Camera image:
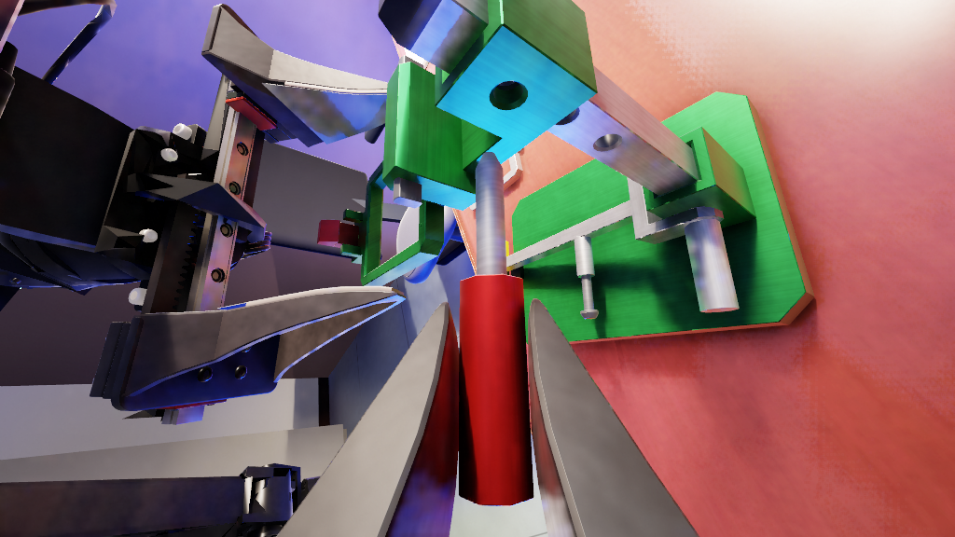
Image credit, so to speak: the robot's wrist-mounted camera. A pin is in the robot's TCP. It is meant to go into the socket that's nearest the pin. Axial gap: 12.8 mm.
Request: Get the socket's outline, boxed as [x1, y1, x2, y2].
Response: [493, 83, 523, 106]
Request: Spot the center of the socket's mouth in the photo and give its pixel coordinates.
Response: (508, 95)
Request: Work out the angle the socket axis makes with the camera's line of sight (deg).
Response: 47°
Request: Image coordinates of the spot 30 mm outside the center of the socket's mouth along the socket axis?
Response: (517, 219)
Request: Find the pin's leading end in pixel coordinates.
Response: (488, 154)
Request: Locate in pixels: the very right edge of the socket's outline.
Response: (524, 93)
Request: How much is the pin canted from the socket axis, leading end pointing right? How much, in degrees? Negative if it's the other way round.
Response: 1
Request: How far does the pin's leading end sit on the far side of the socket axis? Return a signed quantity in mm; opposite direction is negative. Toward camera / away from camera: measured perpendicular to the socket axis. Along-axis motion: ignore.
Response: 2.5
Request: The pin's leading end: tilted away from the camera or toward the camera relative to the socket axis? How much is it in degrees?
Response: away, 1°
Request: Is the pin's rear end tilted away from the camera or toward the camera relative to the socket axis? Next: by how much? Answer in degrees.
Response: toward, 1°
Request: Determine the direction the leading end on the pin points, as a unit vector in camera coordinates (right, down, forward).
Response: [-0.01, -0.96, 0.29]
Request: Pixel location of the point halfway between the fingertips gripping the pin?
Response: (495, 319)
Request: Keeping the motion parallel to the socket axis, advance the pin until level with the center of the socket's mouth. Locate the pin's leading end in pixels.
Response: (486, 106)
